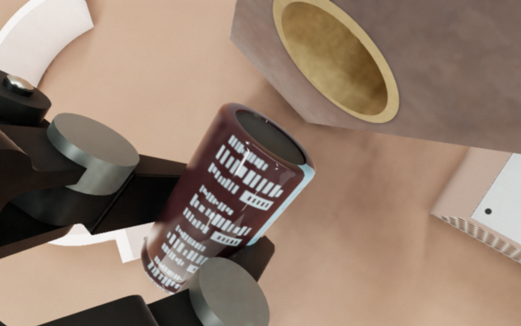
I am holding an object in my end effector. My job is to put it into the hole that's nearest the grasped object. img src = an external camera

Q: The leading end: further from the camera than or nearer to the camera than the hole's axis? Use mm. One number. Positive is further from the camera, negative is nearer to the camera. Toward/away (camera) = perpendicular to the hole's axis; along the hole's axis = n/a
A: -2.5

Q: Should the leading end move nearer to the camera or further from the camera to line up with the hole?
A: further

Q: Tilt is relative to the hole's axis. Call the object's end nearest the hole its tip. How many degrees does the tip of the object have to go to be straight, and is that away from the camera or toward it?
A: 20°, away from the camera

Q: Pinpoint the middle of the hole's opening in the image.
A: (331, 66)

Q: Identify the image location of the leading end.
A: (273, 135)

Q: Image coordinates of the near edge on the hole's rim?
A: (356, 37)

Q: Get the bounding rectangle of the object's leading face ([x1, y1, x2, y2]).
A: [222, 99, 317, 175]

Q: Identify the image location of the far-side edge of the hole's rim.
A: (316, 84)

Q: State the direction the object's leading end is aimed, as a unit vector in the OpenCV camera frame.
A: [0.57, -0.70, -0.44]

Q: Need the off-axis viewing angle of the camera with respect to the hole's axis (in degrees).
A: 68°

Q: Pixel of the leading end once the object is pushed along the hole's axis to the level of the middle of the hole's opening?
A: (335, 65)
